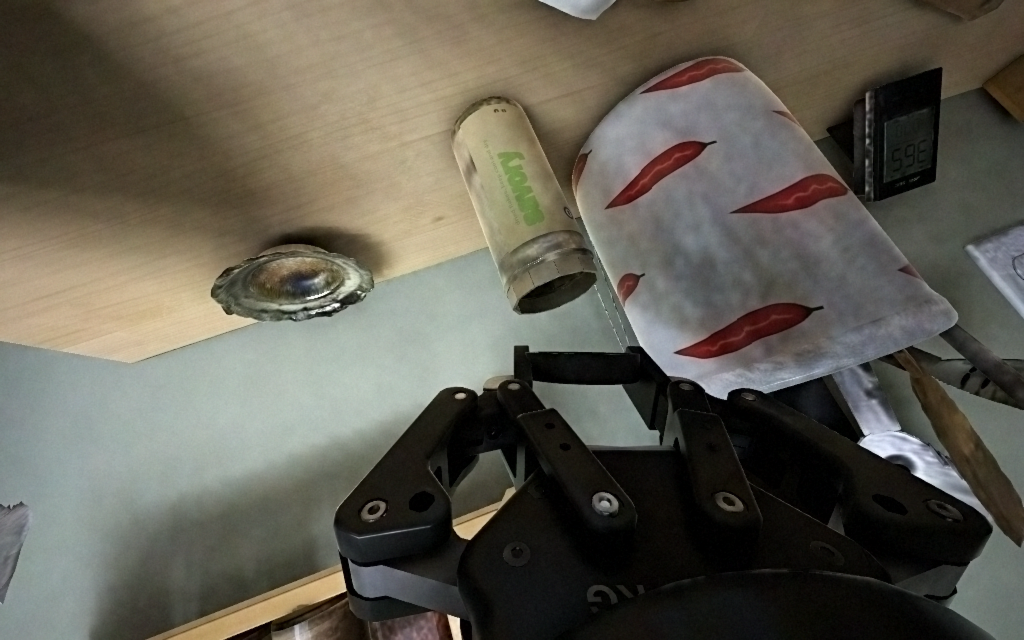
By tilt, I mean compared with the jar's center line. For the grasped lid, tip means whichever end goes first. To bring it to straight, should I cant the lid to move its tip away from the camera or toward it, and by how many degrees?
Tip away from the camera, 9°
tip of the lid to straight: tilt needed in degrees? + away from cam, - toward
+9°
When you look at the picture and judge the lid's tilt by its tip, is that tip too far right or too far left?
The tip is too far right.
